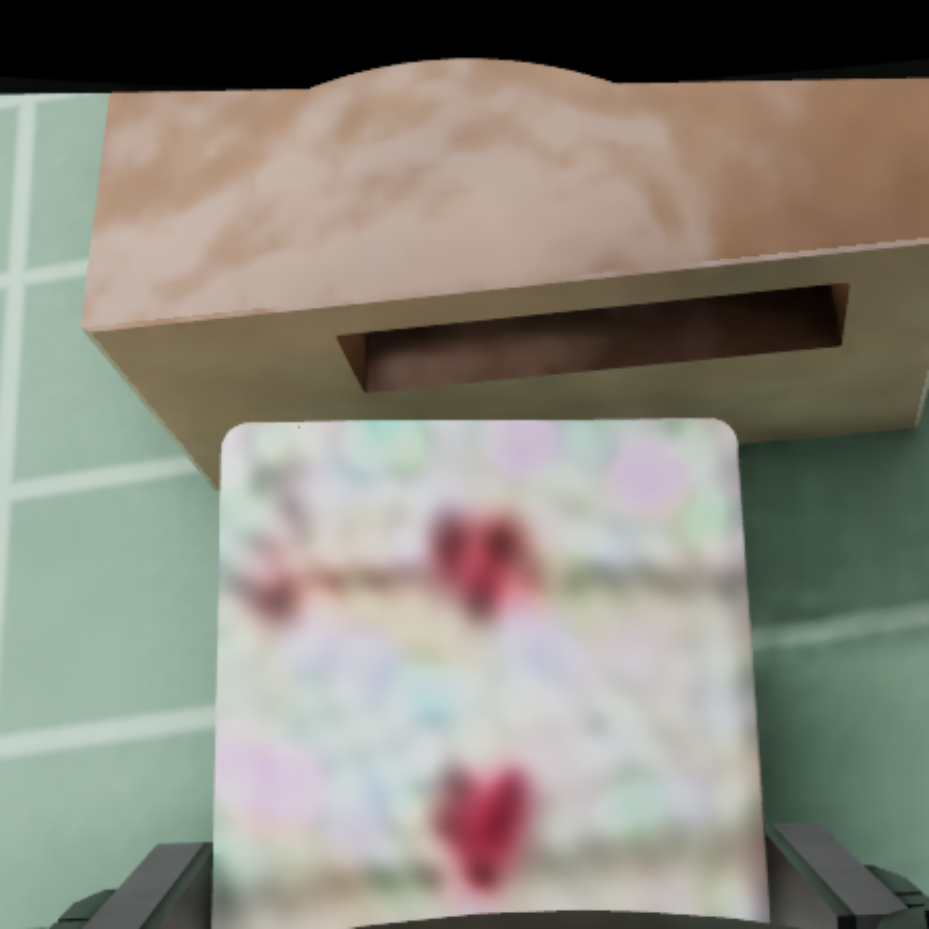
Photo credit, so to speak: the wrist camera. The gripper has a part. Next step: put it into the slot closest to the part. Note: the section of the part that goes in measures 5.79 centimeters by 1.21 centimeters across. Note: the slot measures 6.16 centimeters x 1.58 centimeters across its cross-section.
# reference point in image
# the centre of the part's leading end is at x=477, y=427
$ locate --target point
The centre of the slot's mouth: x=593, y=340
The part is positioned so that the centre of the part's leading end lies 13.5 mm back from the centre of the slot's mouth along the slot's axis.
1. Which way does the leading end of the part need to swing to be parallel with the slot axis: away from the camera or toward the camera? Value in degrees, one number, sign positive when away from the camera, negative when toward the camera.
15
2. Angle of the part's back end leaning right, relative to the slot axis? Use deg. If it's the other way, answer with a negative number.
-1
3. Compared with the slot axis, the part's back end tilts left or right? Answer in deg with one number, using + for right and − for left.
-1
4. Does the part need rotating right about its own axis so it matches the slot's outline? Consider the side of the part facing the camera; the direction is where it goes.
No
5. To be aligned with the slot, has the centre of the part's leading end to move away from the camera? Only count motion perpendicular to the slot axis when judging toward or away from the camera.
Yes
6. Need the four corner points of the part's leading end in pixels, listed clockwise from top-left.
x=224, y=422, x=729, y=411, x=711, y=431, x=241, y=441
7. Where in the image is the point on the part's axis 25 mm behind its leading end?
x=482, y=647
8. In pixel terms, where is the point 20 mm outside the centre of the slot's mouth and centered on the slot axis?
x=604, y=490
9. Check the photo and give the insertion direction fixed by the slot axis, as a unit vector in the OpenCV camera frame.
[-0.04, -0.87, 0.49]
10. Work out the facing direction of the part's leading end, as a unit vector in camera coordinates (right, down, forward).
[-0.03, -0.97, 0.24]
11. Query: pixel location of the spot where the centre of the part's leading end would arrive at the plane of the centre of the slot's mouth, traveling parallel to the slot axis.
x=474, y=325
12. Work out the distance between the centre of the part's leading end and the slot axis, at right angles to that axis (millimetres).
15.4 mm
